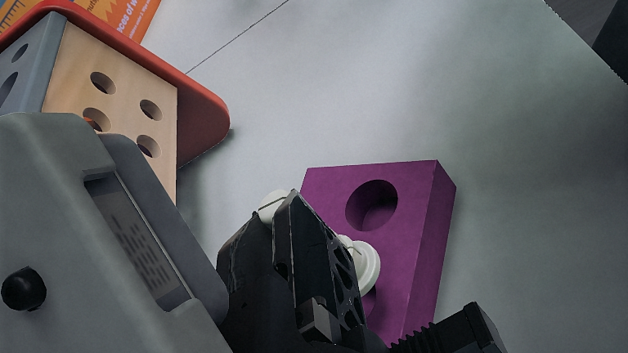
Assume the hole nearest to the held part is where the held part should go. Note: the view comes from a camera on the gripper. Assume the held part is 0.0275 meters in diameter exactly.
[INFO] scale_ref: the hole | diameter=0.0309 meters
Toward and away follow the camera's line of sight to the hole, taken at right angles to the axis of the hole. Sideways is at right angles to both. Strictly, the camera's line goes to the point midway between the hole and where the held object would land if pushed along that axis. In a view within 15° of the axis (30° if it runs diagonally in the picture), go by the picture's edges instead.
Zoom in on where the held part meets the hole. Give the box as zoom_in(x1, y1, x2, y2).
zoom_in(270, 113, 510, 353)
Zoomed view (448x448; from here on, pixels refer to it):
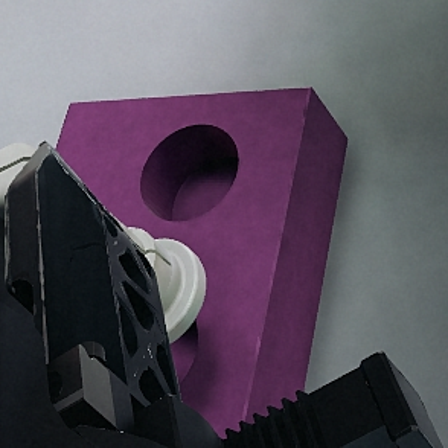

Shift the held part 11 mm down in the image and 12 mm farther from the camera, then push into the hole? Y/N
No. Swing the held part's rear end 7 degrees closer to the camera, pivoting on its leading end. Then make that move, and guide it straight in.
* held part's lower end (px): (158, 300)
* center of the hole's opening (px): (144, 345)
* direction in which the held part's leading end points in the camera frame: [0.59, 0.56, 0.58]
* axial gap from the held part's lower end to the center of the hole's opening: 22 mm
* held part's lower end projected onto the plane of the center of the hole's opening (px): (201, 333)
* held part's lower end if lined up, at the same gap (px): (99, 313)
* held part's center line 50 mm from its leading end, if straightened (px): (40, 207)
